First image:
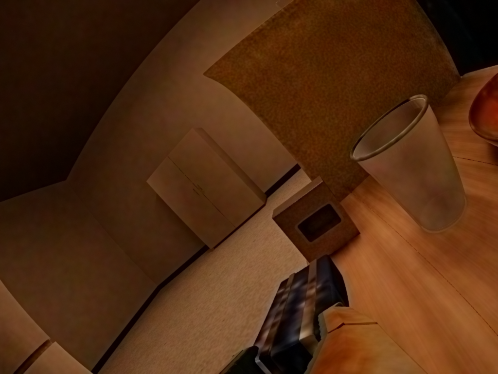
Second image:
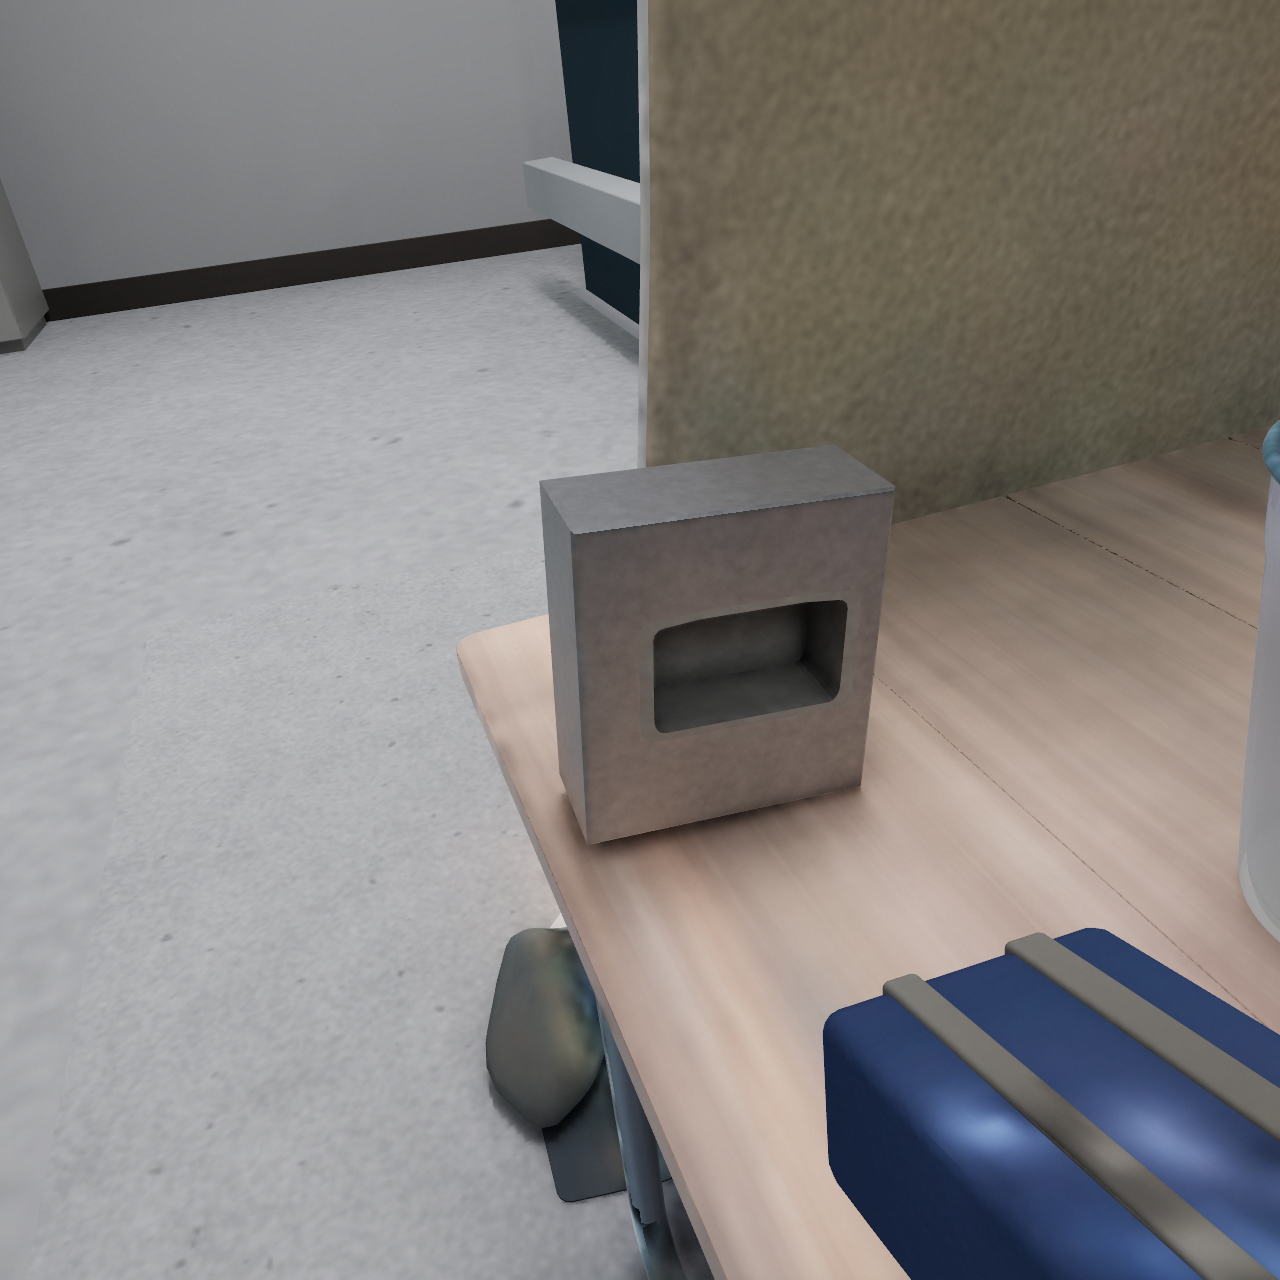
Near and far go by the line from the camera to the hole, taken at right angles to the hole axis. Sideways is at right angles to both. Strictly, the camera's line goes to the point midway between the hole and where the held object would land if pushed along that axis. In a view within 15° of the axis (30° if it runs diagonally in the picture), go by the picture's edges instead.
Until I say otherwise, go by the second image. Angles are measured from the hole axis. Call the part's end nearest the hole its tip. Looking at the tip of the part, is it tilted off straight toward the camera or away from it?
Away
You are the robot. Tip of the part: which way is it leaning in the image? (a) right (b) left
b
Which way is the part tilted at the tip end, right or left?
Left
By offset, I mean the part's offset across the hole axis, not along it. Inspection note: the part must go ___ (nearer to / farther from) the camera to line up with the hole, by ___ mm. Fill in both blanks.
Farther from, 18.4 mm
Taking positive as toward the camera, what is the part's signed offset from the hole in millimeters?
+18.4 mm
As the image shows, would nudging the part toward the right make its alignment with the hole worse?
No
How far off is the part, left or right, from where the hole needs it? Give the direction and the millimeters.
11.1 mm left
